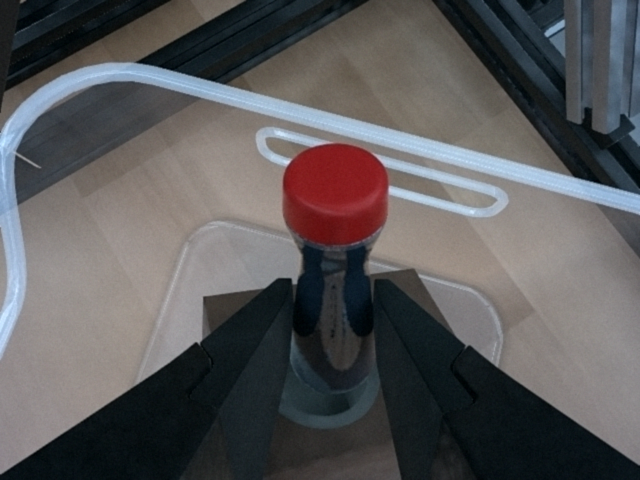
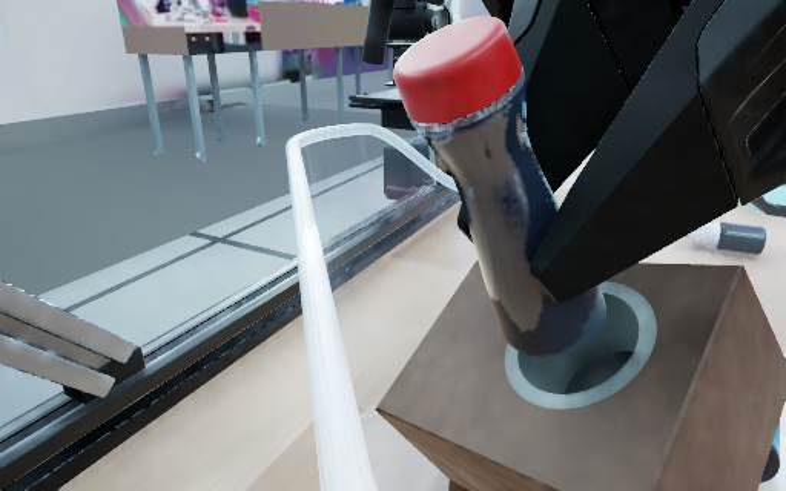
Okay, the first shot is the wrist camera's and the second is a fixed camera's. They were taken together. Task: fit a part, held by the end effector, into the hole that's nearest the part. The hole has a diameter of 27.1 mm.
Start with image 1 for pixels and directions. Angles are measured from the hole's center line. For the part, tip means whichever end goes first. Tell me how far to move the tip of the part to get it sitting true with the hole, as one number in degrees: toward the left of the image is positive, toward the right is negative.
8.3°
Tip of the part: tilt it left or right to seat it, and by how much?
Left by 8.3°
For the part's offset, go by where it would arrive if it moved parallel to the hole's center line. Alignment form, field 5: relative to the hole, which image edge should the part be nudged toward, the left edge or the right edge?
Left edge
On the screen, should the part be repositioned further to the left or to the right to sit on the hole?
It should be repositioned further to the left.
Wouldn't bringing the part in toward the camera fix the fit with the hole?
Yes
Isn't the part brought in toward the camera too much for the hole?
No
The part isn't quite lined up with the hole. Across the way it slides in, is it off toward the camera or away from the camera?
away
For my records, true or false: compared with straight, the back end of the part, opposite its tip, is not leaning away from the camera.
True
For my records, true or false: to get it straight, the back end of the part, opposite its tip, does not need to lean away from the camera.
False
